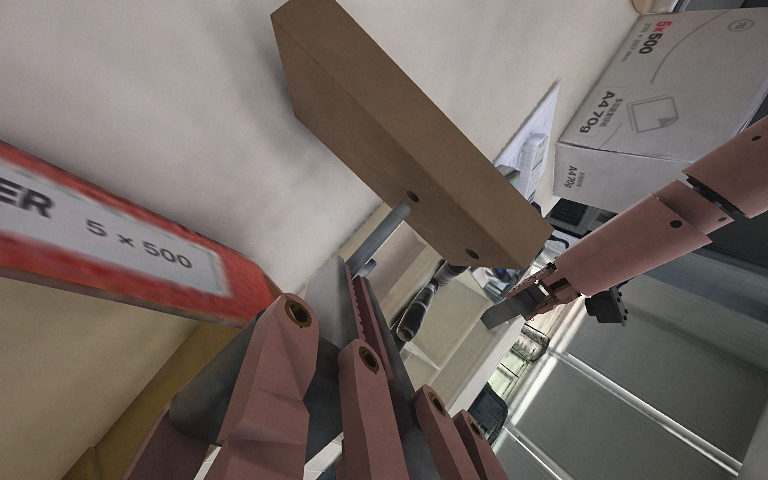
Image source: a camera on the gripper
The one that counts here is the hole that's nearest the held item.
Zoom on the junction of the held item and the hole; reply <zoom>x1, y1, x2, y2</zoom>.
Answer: <zoom>350, 150, 450, 250</zoom>
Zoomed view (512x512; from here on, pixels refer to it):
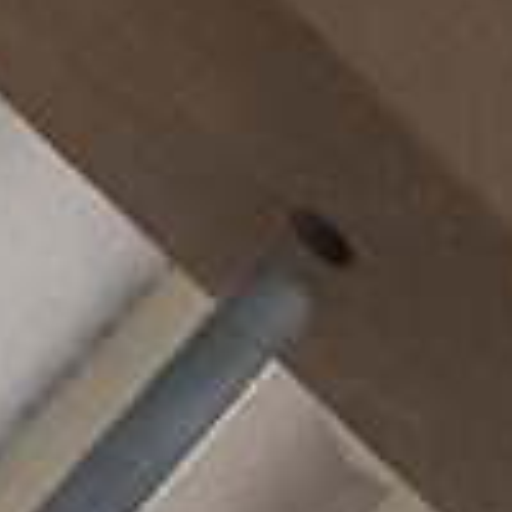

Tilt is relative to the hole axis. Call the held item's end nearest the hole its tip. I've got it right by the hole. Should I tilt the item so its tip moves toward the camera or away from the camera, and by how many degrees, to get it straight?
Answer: Tip away from the camera, 5°

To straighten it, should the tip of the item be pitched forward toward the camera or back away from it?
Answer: The tip should be pitched back away from the camera.
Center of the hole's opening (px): (321, 238)
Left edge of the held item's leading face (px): (255, 257)
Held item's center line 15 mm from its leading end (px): (184, 398)
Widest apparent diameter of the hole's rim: 85 px
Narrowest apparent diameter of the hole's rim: 34 px
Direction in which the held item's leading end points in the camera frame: [0.66, -0.75, 0.11]
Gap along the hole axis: 6.2 mm
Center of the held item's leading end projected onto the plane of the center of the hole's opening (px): (325, 240)
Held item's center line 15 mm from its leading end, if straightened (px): (185, 396)
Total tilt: 5°
